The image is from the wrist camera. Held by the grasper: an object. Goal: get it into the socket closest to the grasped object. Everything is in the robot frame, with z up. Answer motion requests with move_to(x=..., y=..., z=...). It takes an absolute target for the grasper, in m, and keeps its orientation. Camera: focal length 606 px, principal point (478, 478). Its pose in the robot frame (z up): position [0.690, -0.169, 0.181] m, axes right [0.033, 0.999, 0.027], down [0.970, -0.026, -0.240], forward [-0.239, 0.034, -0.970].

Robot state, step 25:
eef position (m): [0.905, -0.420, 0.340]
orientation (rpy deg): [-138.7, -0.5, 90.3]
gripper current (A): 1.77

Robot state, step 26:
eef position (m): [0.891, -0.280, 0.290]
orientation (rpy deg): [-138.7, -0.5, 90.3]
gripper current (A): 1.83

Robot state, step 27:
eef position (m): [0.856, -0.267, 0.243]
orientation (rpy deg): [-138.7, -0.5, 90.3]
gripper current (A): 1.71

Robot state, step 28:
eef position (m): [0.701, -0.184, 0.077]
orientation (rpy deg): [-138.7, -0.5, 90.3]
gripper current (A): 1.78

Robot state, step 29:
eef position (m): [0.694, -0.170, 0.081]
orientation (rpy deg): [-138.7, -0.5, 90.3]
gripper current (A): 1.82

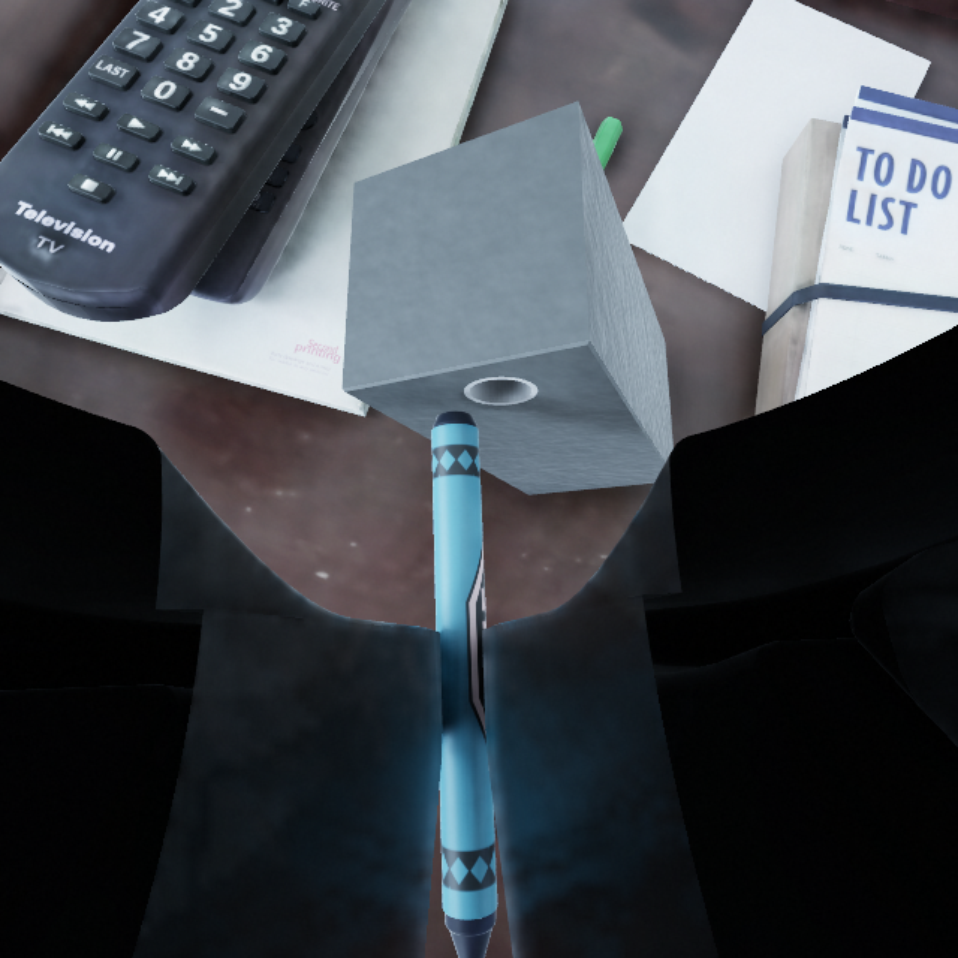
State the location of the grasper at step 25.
[0.905, -0.420, 0.340]
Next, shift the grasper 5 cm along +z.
move_to(x=0.694, y=-0.170, z=0.131)
